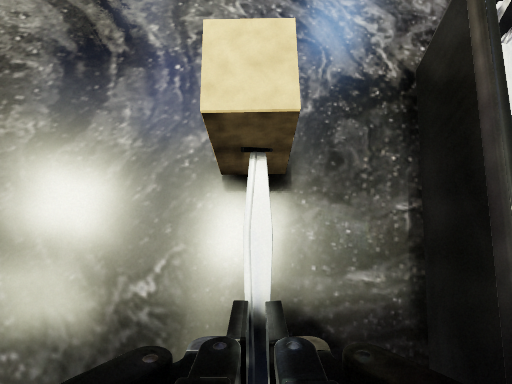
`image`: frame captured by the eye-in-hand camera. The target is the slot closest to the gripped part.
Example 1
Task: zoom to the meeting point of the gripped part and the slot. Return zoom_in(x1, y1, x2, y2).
zoom_in(190, 110, 320, 240)
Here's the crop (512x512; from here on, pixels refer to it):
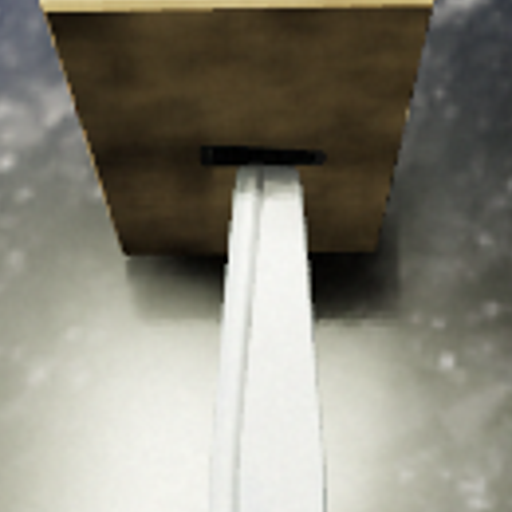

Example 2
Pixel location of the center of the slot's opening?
(263, 155)

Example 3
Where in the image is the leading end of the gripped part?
(268, 165)

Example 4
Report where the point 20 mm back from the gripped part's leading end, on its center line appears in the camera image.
(267, 340)

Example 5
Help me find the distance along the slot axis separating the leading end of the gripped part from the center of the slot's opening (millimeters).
0.8

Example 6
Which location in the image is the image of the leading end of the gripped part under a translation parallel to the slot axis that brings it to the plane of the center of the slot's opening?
(268, 158)

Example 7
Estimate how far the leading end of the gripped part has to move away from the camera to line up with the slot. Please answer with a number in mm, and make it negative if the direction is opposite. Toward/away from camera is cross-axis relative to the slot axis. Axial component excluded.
-0.8

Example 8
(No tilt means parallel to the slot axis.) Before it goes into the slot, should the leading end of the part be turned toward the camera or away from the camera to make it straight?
away

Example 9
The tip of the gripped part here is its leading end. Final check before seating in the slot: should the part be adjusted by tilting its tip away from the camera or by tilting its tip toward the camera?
It should be adjusted by tilting its tip 8.8° away from the camera.
